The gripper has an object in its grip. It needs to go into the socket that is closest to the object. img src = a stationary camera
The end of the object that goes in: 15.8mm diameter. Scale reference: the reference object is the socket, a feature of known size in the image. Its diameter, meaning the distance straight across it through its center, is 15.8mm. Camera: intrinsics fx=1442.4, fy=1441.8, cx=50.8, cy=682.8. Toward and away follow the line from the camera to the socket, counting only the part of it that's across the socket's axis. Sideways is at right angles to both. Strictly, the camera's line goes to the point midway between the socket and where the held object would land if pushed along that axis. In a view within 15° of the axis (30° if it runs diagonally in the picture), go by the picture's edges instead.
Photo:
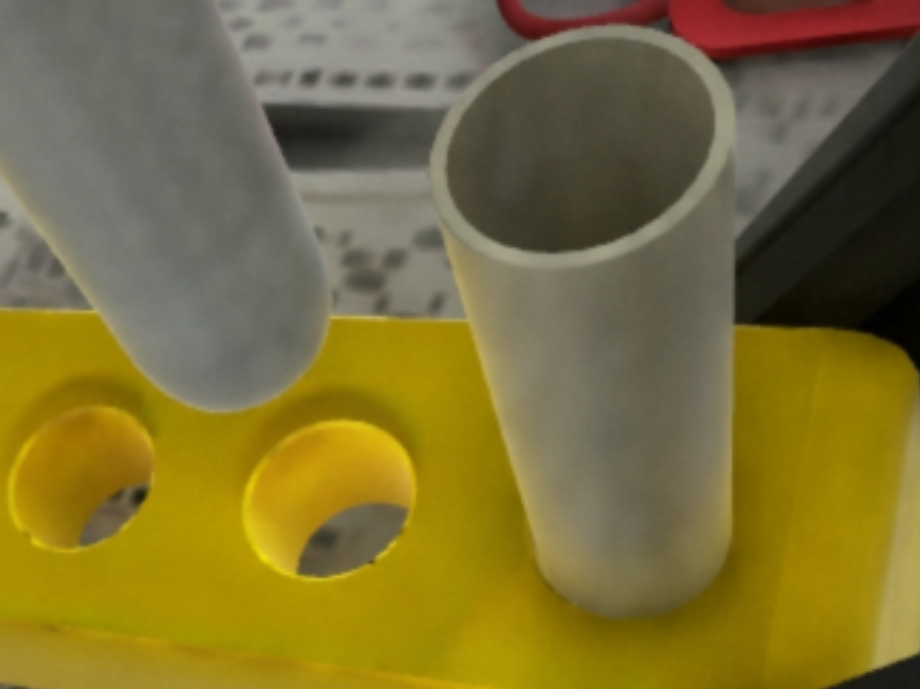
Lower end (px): [248, 346]
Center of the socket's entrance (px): [327, 499]
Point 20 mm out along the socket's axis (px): [267, 397]
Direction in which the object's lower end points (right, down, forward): [0.42, 0.35, 0.84]
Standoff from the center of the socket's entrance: 30.5 mm
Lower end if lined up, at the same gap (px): [228, 331]
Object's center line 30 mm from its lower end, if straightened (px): [98, 84]
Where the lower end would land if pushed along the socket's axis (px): [343, 512]
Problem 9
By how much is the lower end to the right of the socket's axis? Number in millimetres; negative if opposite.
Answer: 0.7
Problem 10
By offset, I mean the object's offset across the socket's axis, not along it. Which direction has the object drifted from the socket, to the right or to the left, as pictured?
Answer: It has drifted to the right.
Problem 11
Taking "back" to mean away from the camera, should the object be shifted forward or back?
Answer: back
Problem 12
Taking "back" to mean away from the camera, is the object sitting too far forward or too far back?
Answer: too far forward
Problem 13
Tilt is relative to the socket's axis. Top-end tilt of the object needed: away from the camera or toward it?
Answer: The top end needs tilting 2° toward the camera.
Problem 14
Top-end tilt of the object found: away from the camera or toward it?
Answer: The top end is tilted 2° away from the camera.
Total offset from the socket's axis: 2.3 mm
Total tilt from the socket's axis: 2°
